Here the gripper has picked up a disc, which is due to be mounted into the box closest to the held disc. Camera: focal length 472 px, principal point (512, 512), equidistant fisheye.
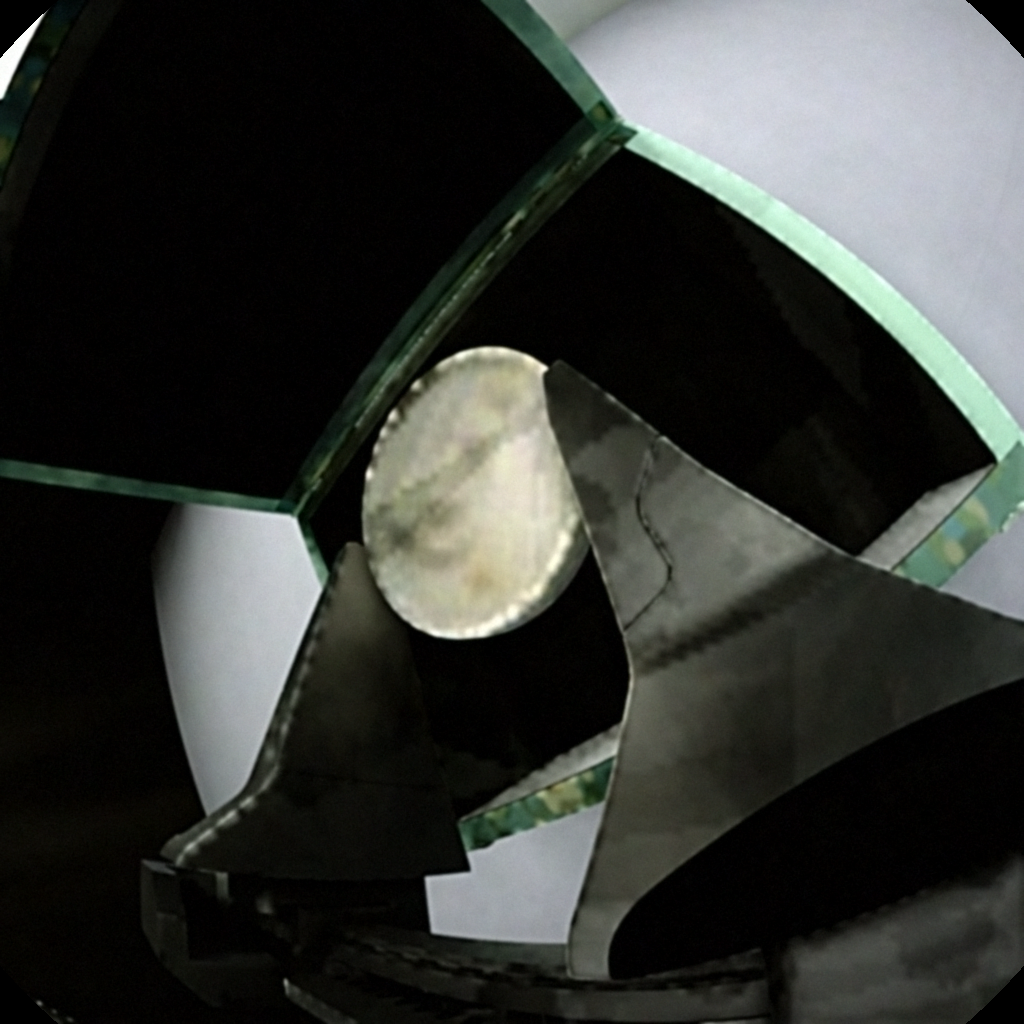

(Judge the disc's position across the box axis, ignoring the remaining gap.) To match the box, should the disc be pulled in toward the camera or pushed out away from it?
Pulled in
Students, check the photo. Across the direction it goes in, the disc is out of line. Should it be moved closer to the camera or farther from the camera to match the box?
Closer
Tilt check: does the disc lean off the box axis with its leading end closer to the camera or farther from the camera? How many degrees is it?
Closer, 3 deg
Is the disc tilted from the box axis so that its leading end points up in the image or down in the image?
Down
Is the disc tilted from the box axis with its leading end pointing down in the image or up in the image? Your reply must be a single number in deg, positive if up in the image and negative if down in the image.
-5
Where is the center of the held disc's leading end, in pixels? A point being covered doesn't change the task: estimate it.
(478, 493)
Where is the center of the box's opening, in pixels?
(539, 499)
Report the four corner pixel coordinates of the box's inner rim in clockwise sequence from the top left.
(622, 146), (998, 461), (453, 824), (309, 521)
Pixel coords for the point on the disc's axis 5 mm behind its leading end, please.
(461, 489)
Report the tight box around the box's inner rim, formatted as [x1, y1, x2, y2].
[309, 146, 998, 824]
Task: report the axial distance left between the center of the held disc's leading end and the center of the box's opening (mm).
8.4 mm
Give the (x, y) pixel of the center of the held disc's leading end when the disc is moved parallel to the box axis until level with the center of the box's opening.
(502, 497)
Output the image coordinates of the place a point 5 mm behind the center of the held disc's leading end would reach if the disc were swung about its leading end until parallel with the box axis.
(462, 491)
